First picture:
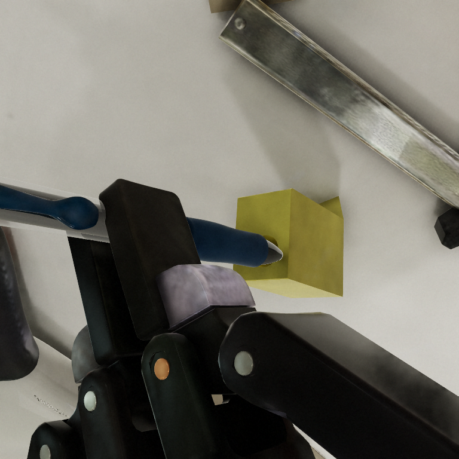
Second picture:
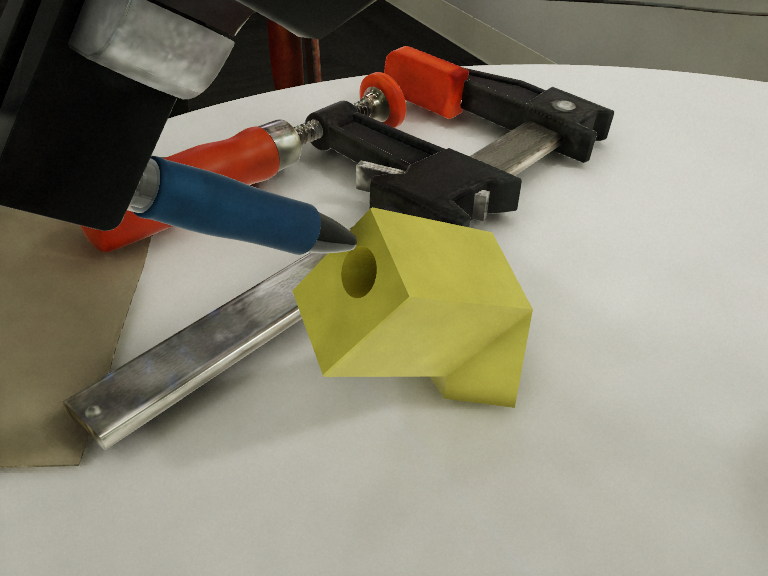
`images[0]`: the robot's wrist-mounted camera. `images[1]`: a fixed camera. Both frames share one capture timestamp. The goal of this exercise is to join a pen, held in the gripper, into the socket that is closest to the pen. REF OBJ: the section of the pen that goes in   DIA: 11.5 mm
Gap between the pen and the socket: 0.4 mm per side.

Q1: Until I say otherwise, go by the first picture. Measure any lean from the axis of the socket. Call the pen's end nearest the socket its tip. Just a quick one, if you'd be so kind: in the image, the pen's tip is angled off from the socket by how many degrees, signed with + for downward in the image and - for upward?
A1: -5.3°
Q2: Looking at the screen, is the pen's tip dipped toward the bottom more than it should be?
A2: No
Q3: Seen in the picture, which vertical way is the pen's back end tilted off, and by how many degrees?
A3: Down, 5.3°
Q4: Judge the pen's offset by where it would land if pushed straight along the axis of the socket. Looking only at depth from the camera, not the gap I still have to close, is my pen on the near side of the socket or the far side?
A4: It's on the near side.
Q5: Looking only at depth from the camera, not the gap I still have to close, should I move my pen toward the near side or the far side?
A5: Toward the far side.
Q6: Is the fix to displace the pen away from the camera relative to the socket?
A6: Yes
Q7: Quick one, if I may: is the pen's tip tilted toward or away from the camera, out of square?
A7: Away
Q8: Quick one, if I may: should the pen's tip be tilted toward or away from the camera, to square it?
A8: Toward
